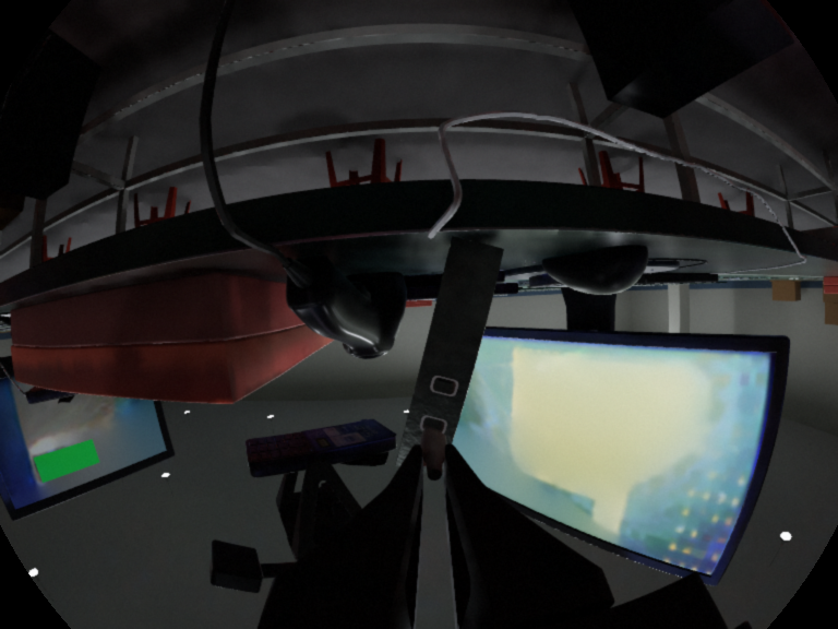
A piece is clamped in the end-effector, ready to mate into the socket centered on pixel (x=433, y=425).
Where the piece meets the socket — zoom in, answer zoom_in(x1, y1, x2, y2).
zoom_in(390, 360, 510, 480)
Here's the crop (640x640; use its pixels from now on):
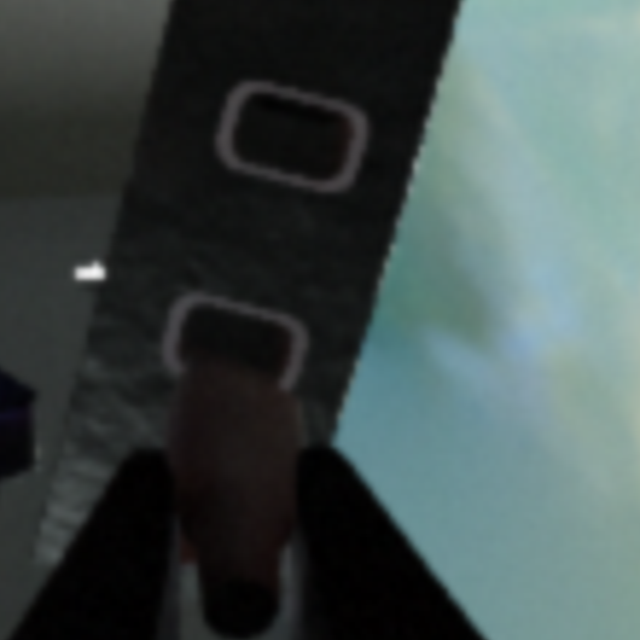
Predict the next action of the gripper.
Tilt the piece's tail end 5 degrees to the left, pivoting on its leading end. Roll it 9 degrees anticlockwise, as seen from its tail end. Move the piece 7.7 mm further from the camera. Then push it straight in.
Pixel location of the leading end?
(232, 370)
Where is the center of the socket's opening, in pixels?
(234, 345)
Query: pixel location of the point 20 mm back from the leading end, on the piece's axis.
(237, 505)
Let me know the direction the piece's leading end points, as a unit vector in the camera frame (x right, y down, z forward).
[0.03, -0.08, 1.00]
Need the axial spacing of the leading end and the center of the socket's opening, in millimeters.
22.5
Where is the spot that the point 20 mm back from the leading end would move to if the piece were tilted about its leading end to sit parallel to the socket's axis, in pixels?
(207, 498)
